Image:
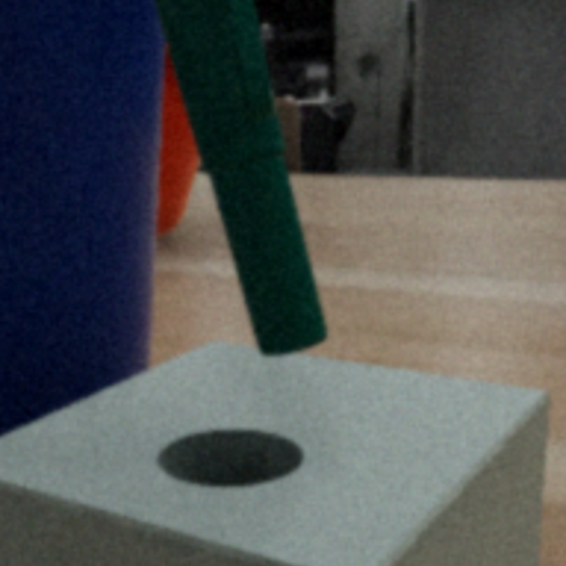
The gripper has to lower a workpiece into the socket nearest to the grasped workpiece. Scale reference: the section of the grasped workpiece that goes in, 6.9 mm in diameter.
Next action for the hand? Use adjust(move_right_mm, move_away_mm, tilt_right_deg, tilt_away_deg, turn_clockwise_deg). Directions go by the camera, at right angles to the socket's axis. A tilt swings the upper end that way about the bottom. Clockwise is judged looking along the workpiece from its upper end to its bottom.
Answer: adjust(-5.7, -2.3, 14, -9, 0)
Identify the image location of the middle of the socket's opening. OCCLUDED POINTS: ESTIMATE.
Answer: (230, 456)
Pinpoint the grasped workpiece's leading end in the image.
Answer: (295, 348)
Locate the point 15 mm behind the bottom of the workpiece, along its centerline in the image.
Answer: (249, 174)
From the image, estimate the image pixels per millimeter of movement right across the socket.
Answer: 11.7
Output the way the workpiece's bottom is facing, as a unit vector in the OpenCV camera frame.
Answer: [0.26, 0.96, 0.12]
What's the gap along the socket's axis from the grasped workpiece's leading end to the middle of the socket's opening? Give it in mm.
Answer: 8.7 mm
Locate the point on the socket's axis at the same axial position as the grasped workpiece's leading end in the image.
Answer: (227, 358)
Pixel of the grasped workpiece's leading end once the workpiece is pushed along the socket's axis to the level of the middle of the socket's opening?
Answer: (295, 444)
